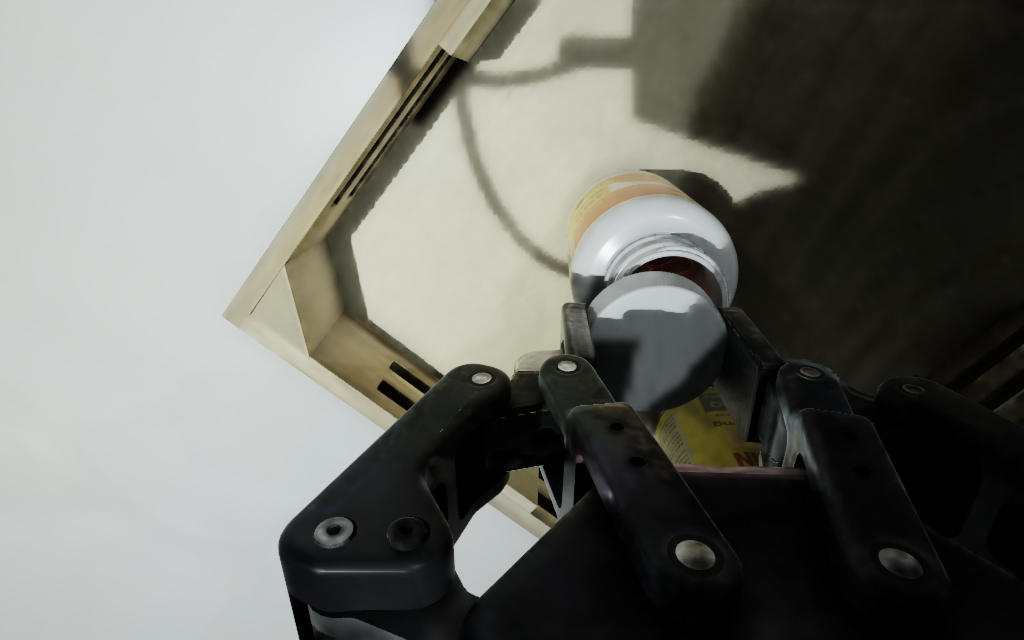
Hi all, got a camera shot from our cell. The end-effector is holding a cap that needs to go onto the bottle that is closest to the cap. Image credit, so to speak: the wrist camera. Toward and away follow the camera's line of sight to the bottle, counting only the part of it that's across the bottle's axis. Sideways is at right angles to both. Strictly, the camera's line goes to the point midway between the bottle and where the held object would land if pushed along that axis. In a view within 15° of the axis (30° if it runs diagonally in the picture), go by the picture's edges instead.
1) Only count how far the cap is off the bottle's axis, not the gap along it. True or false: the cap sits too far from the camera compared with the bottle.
True
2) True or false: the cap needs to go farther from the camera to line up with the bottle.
False
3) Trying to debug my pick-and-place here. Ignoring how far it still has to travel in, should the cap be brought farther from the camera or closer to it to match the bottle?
Closer
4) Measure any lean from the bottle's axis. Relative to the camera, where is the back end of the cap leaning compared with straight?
Away from the camera
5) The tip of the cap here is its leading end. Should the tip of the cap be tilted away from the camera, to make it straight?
Yes
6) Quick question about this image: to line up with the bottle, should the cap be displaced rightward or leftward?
It should be displaced rightward.
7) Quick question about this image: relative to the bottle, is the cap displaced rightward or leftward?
It's displaced leftward.
